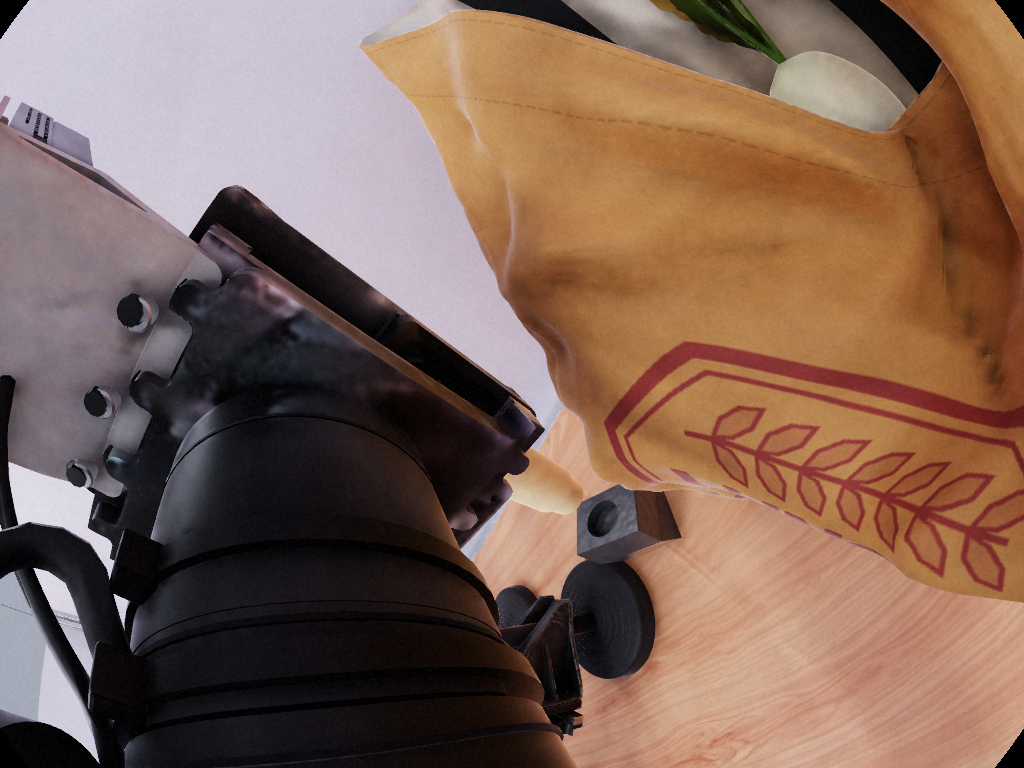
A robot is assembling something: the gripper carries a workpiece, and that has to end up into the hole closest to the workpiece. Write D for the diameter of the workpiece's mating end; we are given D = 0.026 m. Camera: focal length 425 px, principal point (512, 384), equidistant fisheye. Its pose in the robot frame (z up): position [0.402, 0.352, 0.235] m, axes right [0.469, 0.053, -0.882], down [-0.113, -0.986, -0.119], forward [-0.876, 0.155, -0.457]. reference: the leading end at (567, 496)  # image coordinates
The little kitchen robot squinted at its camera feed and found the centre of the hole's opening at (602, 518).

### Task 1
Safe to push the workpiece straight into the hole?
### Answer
No. Tilt the workpiece's back end 17° farther from the camera, pivoting on its leading end. Move the workpiece 2.4 mm down in the image and 6.5 mm closer to the camera. Then guide it straight in.
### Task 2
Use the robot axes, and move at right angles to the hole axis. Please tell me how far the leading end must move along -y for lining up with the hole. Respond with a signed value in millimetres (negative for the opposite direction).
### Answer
3.3
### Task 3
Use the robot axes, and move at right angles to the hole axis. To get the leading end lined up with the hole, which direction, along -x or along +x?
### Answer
+x
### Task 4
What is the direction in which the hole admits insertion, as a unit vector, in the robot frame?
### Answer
[-0.06, -0.39, -0.92]
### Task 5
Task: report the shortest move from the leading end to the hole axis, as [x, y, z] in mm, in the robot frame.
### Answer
[6.0, -3.3, 1.0]
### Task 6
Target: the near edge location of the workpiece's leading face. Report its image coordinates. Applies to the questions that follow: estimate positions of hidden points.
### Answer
(581, 503)
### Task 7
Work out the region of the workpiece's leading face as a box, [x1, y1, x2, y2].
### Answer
[551, 478, 583, 514]
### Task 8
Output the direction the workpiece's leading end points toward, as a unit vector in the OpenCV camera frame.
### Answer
[0.61, 0.45, 0.66]
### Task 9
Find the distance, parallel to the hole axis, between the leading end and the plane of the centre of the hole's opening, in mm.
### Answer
31.9 mm
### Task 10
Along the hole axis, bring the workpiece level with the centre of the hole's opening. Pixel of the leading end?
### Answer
(598, 512)
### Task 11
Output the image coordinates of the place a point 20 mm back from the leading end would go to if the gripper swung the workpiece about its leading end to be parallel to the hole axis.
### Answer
(545, 485)
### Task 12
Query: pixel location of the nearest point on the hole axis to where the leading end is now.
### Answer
(571, 502)
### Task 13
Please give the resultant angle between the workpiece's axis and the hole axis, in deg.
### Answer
17
